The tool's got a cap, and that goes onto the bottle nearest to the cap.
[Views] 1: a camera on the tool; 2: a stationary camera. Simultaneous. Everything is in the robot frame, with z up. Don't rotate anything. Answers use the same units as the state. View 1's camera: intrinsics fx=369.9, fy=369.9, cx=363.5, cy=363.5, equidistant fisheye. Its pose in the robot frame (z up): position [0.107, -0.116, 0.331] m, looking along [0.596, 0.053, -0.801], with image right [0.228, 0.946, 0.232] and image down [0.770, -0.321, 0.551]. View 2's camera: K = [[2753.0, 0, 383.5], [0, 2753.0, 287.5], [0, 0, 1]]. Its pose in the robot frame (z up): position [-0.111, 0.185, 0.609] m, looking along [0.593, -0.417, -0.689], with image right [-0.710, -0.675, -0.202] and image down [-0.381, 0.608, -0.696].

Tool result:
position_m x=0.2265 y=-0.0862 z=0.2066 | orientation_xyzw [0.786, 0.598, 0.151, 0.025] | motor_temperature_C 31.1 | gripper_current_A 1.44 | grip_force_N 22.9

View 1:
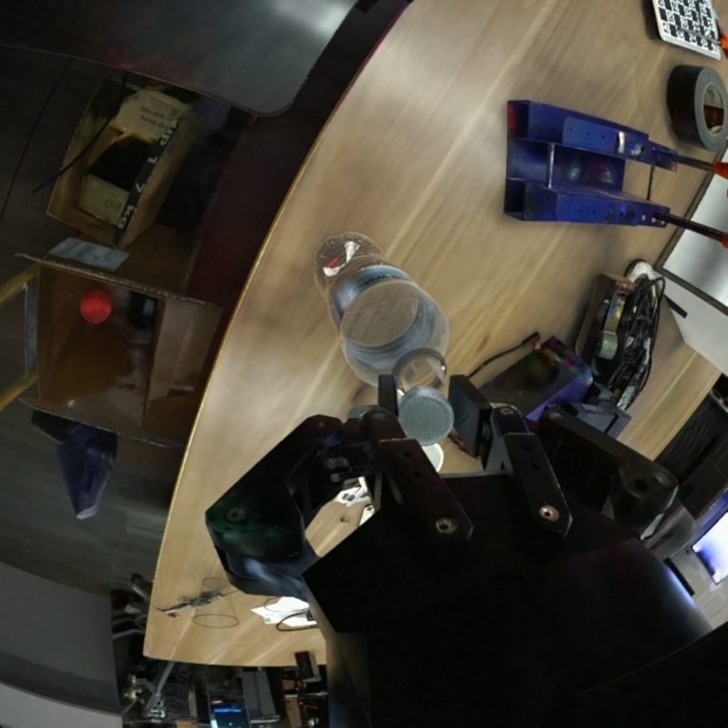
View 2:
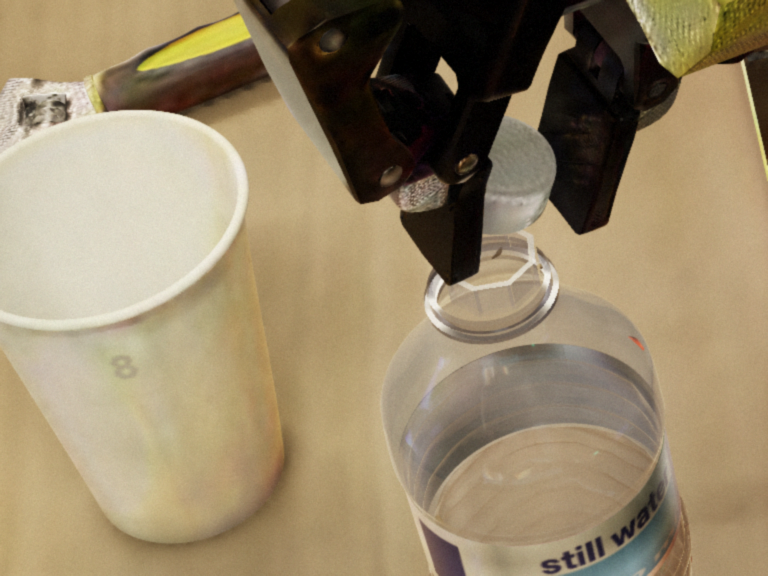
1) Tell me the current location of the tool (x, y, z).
x=0.2265 y=-0.0862 z=0.2066
